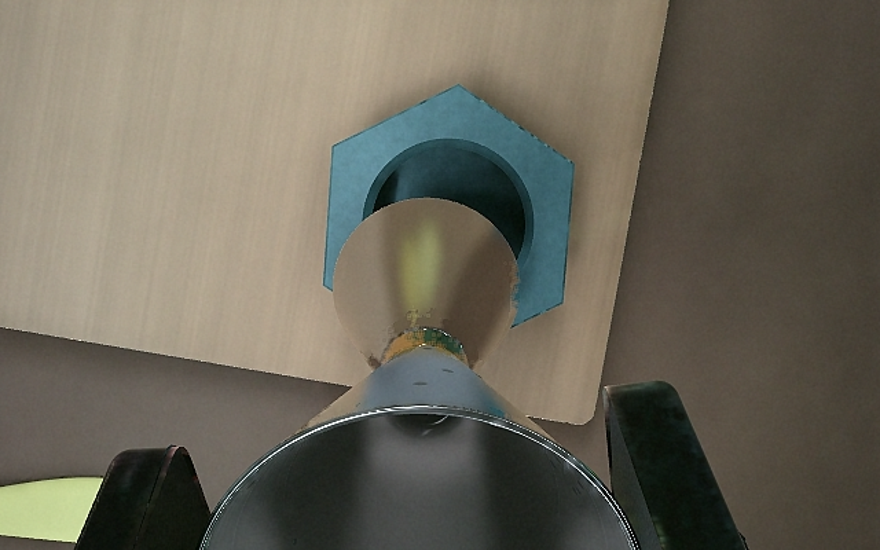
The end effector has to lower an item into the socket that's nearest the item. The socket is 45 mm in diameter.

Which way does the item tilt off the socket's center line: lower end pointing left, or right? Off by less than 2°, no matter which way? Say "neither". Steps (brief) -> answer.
Lower end at [426, 289]
50 mm back along its center line: [424, 371]
If it were straight, that would be at [418, 310]
The difference has a component of 6.2 px right
At about 5.62 px/mm, that's 6.2 / 5.62 = 1.1 mm
Its upper end leans asin(1.1 / 50) = 1° that way, so its lower end points left
So: neither
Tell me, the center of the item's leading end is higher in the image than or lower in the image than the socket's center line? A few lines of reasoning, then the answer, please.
Lower end at [426, 289], socket at [448, 224]
Gap along the axis ≈ 21.5 mm
Pushed straight in, it lands at [429, 283]
Its miss has a component of 59.0 px down in the image
Scale that way ≈ 3.81 px/mm
Offset = 59.0 / 3.81 = 15.5 mm
So: lower
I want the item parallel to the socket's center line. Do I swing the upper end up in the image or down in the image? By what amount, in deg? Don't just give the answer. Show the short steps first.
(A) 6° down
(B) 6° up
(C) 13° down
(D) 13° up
Lower end at [426, 289]
50 mm back along its center line: [424, 371]
If it were straight, that would be at [418, 310]
The difference has a component of 61.2 px down in the image
At about 5.59 px/mm, that's 61.2 / 5.59 = 10.9 mm
Its upper end leans asin(10.9 / 50) = 13° that way, so its lower end points up in the image
So: D
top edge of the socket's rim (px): [448, 138]
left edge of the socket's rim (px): [362, 224]
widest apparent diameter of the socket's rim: 172 px
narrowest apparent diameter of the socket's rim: 171 px
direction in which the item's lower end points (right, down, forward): [-0.01, -0.27, 0.96]
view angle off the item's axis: 17°
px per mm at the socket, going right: 3.8
